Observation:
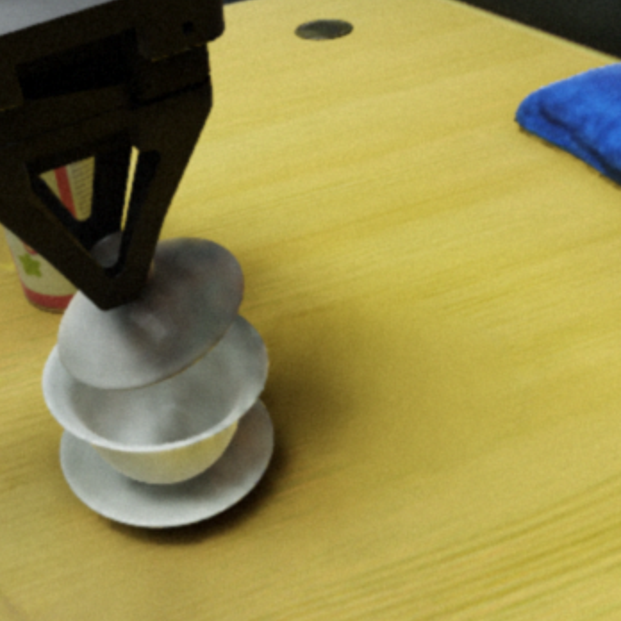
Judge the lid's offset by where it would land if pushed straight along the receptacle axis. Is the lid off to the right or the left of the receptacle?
It's off to the right.
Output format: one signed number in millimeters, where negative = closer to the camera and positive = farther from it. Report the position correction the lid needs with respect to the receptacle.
-4.7
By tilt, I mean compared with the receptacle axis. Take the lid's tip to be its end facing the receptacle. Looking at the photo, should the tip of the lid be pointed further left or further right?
It should be pointed further left.
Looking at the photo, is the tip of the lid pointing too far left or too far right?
It's pointing too far right.
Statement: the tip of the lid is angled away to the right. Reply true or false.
true
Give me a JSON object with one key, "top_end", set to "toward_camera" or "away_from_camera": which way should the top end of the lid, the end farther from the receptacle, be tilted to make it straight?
{"top_end": "away_from_camera"}
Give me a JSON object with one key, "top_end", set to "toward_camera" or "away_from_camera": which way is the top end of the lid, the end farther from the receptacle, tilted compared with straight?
{"top_end": "toward_camera"}
